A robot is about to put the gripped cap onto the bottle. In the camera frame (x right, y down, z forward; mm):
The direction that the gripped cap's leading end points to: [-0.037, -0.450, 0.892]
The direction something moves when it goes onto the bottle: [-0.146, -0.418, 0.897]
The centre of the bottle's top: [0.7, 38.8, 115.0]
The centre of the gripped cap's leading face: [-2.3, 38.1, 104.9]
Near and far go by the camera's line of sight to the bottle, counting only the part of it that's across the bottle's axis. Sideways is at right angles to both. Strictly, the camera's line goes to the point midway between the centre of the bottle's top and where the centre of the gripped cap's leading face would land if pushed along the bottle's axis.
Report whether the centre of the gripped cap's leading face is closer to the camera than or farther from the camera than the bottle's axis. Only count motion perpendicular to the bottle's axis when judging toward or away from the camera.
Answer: closer

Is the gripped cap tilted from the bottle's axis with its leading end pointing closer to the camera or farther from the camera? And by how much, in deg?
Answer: closer, 1°

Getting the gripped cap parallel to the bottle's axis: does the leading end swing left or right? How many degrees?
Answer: left, 6°

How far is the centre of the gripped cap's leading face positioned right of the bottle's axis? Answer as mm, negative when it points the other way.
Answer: -4
